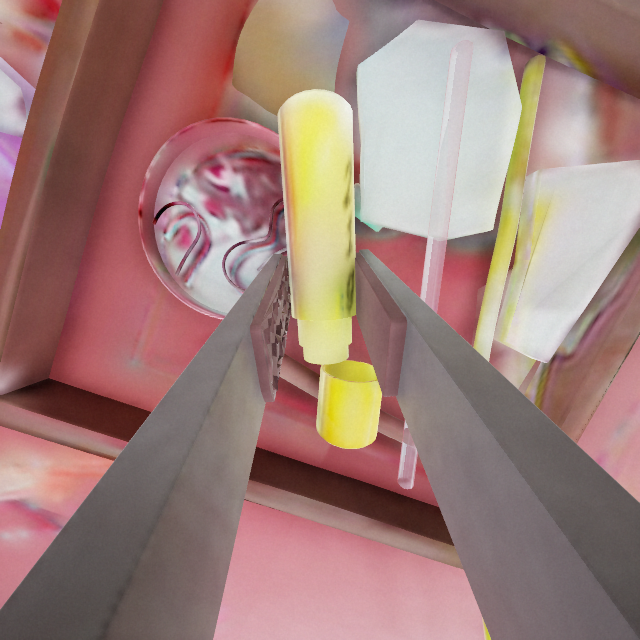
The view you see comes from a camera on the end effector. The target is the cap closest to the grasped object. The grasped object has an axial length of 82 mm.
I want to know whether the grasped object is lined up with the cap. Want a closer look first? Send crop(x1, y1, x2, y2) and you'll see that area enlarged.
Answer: crop(190, 100, 510, 420)
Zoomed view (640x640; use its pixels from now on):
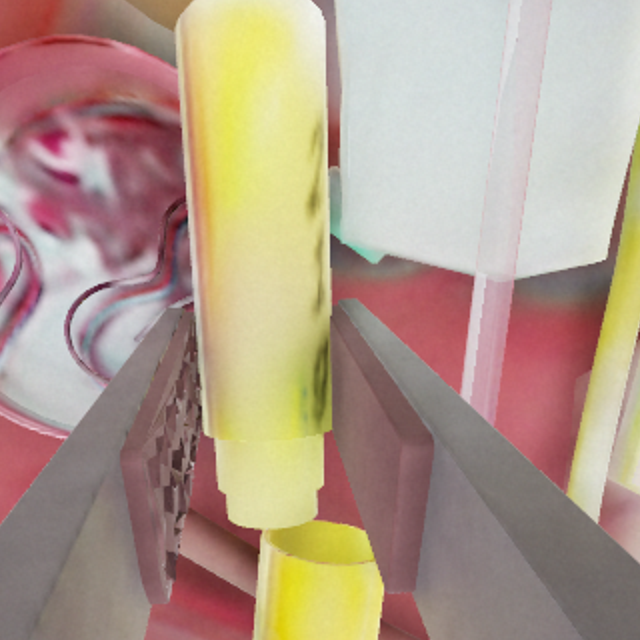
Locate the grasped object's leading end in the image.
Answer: (272, 512)
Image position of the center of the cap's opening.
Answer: (324, 540)
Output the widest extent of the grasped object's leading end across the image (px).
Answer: 89 px
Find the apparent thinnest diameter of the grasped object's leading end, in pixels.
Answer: 30 px
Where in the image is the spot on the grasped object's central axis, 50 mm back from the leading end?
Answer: (259, 238)
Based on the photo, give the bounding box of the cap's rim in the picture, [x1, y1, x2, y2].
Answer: [269, 521, 379, 564]
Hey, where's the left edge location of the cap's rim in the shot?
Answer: (269, 534)
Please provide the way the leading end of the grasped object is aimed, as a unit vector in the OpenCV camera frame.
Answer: [0.05, 0.98, 0.19]
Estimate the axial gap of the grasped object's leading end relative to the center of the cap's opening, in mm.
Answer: 4.5 mm
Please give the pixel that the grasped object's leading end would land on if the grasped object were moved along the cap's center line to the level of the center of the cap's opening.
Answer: (270, 535)
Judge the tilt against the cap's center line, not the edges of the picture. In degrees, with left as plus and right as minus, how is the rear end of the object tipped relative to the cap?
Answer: +7°
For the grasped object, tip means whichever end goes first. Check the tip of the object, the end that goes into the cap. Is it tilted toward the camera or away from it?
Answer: Away from it
